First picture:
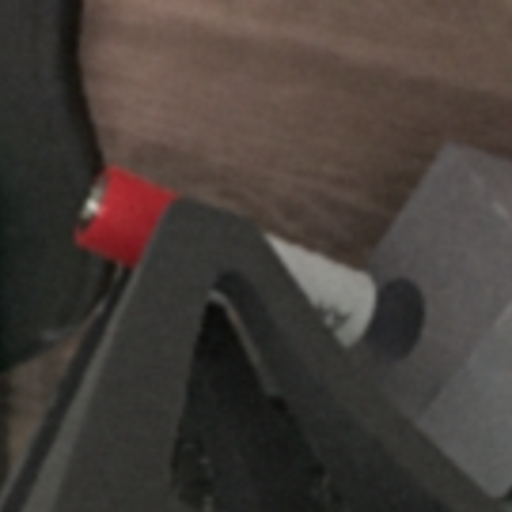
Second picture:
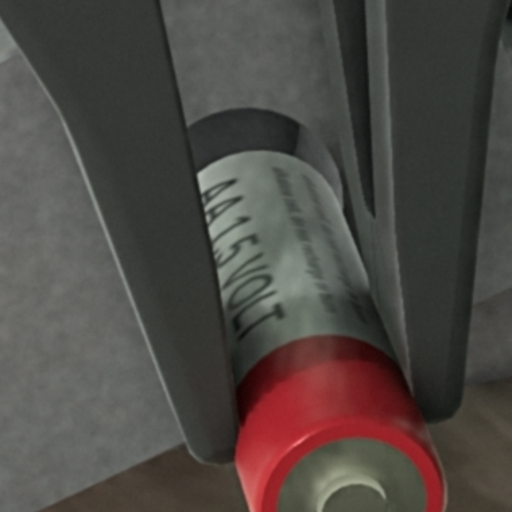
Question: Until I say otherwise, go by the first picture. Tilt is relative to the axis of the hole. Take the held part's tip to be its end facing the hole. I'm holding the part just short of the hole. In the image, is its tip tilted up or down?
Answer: Down
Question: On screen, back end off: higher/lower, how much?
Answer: Higher, 8.2°
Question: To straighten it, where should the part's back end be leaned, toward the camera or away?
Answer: It should be leaned toward the camera.
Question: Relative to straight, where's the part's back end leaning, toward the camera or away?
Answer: It's leaning away from the camera.
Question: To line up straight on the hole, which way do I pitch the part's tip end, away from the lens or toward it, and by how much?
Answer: Away from the lens, 7.1°
